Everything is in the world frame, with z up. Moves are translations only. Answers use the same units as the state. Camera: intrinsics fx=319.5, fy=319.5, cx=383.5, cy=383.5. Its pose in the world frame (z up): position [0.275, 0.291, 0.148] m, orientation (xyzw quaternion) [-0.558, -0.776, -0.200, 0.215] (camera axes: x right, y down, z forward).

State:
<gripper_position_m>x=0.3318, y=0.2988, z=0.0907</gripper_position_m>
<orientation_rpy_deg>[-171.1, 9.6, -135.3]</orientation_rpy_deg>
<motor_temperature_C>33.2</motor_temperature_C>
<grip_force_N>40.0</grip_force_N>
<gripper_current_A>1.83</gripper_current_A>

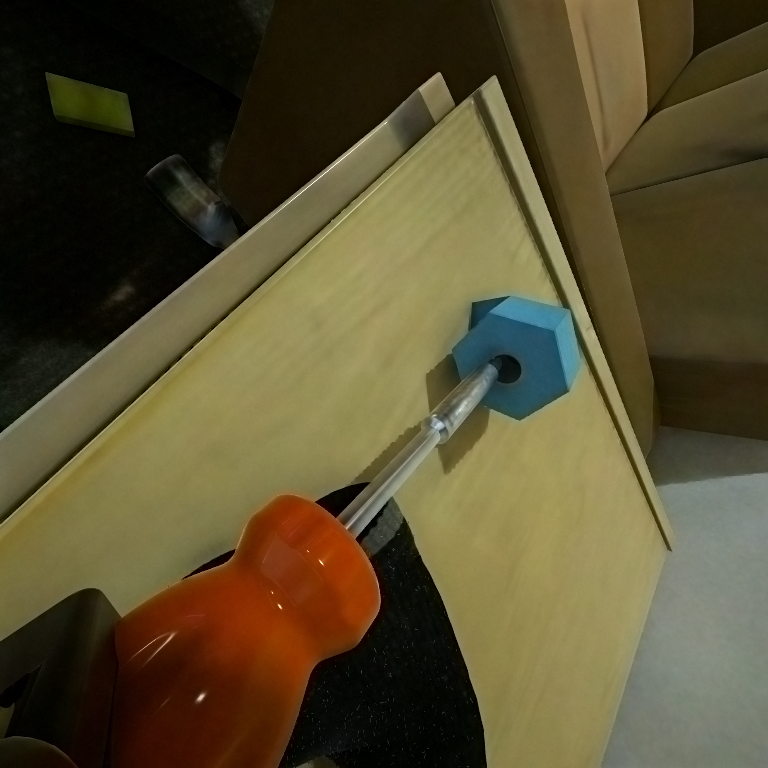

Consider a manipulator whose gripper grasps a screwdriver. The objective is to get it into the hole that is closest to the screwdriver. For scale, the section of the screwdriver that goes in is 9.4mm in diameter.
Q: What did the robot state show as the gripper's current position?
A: x=0.3318, y=0.2988, z=0.0907
